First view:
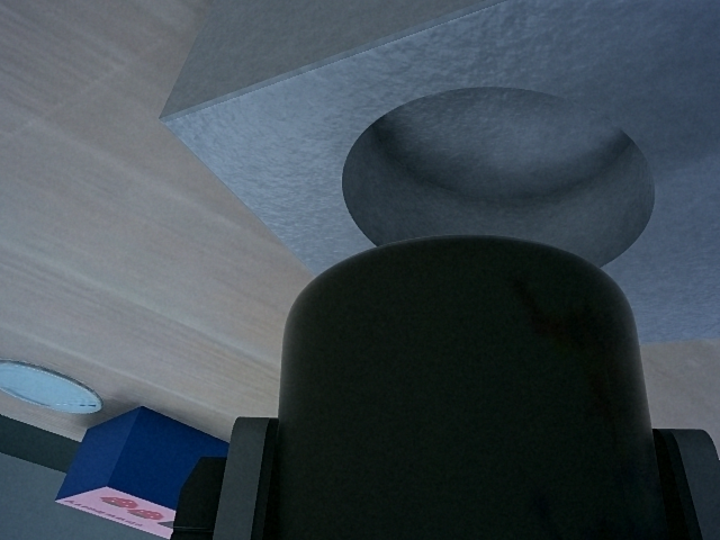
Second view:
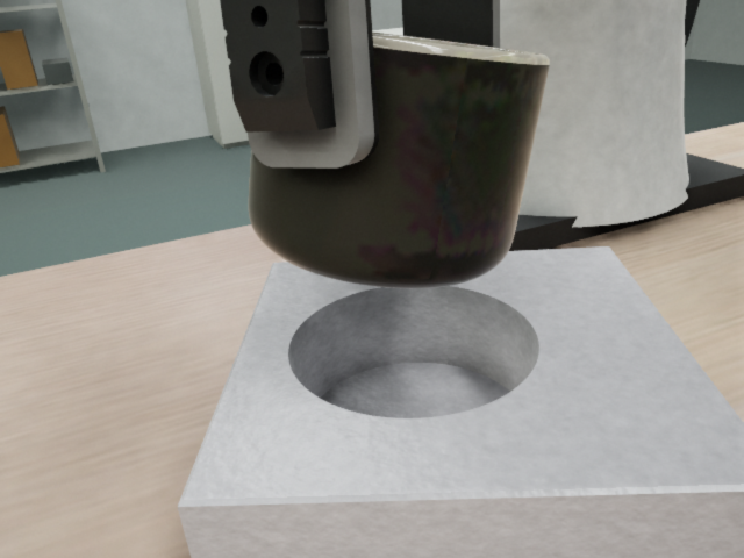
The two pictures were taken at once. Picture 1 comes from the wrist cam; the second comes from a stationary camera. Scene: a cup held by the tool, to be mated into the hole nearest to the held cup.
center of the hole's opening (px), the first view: x=490, y=205
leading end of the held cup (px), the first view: x=453, y=300
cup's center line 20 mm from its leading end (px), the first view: x=459, y=415
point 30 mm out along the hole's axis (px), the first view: x=478, y=339
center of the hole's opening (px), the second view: x=411, y=339
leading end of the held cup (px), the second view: x=377, y=247
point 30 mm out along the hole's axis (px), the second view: x=406, y=225
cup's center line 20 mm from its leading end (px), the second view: x=388, y=159
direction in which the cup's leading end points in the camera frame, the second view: [-0.12, 0.92, 0.38]
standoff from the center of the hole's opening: 25.9 mm
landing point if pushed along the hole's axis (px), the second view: x=383, y=345
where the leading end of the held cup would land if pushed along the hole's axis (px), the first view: x=467, y=185

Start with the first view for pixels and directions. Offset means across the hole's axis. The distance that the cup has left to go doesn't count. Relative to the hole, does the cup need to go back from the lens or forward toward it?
Back from the lens, 5.3 mm.

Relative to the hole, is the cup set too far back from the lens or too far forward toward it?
Too far forward toward the lens, 5.3 mm.

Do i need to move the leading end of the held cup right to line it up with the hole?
yes

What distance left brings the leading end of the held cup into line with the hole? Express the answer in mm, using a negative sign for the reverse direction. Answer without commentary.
-4.9

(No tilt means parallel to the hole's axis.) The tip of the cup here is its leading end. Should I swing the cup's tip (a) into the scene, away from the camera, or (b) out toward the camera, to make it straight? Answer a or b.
a
